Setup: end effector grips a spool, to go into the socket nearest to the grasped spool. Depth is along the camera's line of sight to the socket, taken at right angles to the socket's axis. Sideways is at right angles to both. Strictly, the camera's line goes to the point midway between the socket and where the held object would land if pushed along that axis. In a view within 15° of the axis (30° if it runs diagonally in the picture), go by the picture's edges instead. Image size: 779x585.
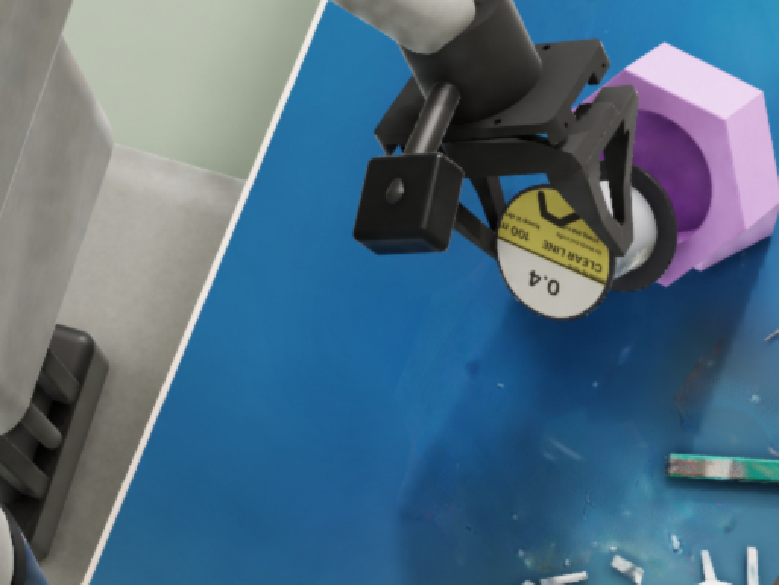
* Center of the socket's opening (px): [645, 179]
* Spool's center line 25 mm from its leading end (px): [593, 235]
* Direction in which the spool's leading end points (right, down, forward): [0.56, -0.23, 0.80]
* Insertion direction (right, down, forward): [0.48, -0.35, 0.80]
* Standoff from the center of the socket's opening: 11 mm
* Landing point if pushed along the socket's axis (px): [629, 217]
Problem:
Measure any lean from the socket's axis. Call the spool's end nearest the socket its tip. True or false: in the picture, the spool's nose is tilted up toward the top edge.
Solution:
False
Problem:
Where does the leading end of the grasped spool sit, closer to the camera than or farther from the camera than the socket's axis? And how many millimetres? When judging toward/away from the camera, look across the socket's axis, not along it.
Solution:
21 mm farther
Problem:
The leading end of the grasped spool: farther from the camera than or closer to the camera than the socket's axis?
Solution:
Farther
